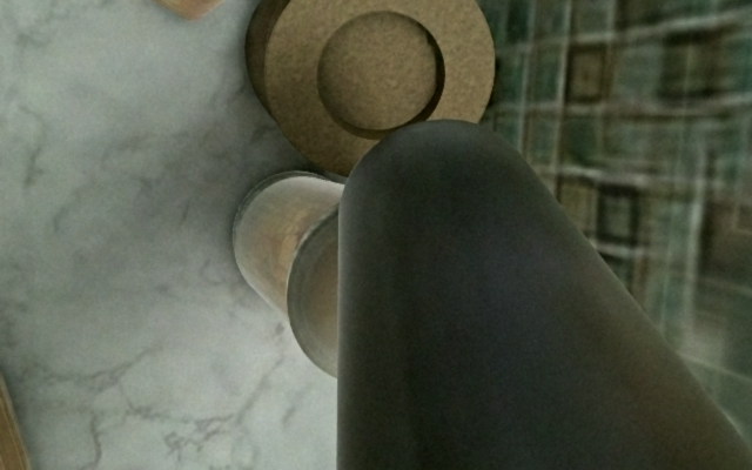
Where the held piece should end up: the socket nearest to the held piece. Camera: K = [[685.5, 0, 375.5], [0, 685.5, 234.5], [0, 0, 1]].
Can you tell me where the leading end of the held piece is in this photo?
[437, 212]

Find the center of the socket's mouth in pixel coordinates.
[381, 79]

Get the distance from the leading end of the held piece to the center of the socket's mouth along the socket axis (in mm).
173 mm

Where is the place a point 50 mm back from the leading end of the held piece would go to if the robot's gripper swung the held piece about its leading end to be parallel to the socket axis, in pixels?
[469, 302]

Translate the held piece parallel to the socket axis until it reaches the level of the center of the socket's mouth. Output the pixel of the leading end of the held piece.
[379, 52]

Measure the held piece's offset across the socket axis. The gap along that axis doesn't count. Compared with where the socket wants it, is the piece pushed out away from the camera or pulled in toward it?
Pulled in

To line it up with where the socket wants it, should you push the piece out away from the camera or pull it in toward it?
Push out

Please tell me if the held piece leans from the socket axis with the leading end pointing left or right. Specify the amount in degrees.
0 degrees

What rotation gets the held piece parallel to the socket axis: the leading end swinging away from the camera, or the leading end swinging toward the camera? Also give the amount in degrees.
toward, 1 degree
